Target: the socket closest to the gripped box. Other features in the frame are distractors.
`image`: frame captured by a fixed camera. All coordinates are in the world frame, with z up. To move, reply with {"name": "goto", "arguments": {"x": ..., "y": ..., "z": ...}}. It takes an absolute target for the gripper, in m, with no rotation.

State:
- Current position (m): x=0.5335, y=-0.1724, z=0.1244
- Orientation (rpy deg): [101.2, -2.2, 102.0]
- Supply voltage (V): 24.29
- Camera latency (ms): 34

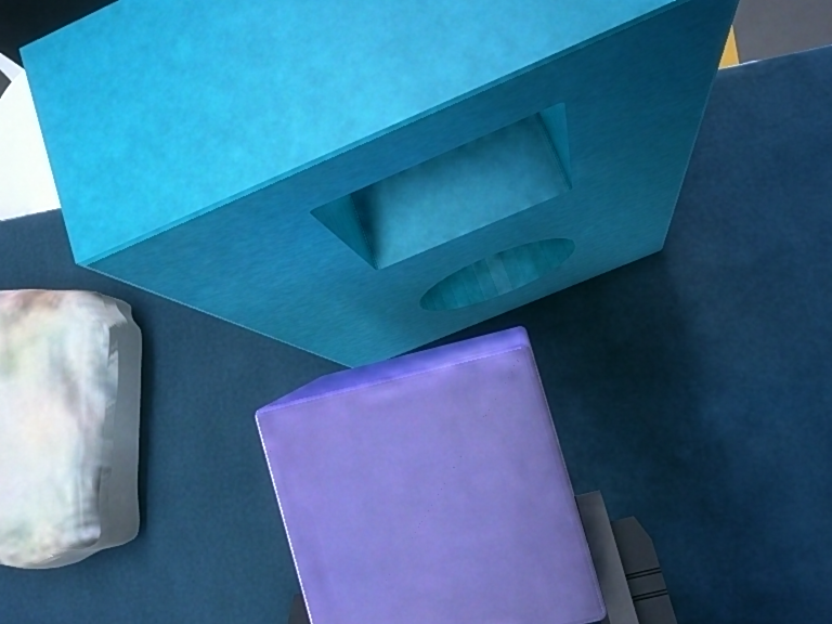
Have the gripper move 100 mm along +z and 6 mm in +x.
{"name": "goto", "arguments": {"x": 0.5395, "y": -0.1724, "z": 0.2244}}
